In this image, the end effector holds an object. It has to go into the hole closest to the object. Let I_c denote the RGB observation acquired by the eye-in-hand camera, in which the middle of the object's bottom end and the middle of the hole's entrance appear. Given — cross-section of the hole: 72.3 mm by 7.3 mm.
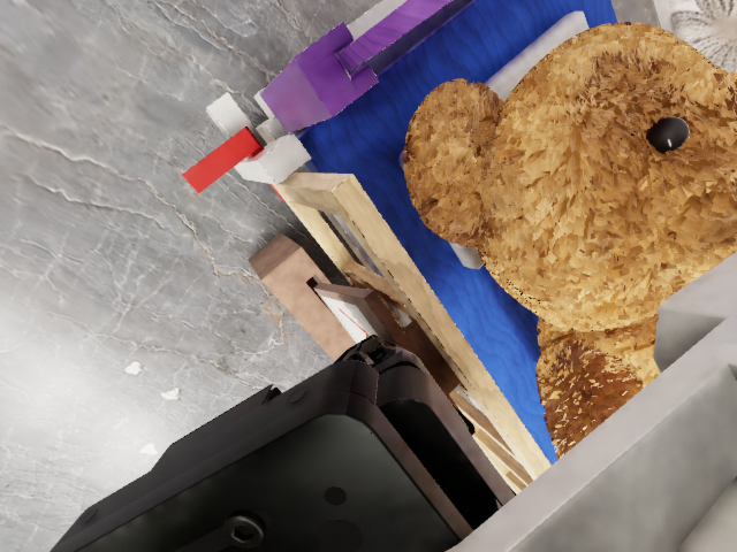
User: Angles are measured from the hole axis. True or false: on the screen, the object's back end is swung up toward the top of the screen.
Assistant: True

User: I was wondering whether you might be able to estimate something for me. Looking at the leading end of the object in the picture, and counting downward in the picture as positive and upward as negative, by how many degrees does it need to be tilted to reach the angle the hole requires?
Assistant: -12°

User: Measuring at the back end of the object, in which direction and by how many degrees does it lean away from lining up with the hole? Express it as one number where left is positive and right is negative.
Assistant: +2°

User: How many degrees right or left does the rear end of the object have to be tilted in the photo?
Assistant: 2° right.

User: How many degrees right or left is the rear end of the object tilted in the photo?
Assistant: 2° left.

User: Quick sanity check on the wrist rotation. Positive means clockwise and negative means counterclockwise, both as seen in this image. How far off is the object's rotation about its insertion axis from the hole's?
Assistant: 4°

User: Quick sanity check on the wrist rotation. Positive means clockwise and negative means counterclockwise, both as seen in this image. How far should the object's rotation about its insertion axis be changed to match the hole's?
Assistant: -4°

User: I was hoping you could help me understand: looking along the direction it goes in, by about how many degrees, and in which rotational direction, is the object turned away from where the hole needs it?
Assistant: 4° clockwise

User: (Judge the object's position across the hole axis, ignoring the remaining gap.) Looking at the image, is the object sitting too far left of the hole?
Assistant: Yes

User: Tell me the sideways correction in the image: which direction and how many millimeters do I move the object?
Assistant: Right, 3.2 mm

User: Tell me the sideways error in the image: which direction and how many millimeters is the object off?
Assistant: Left, 3.2 mm
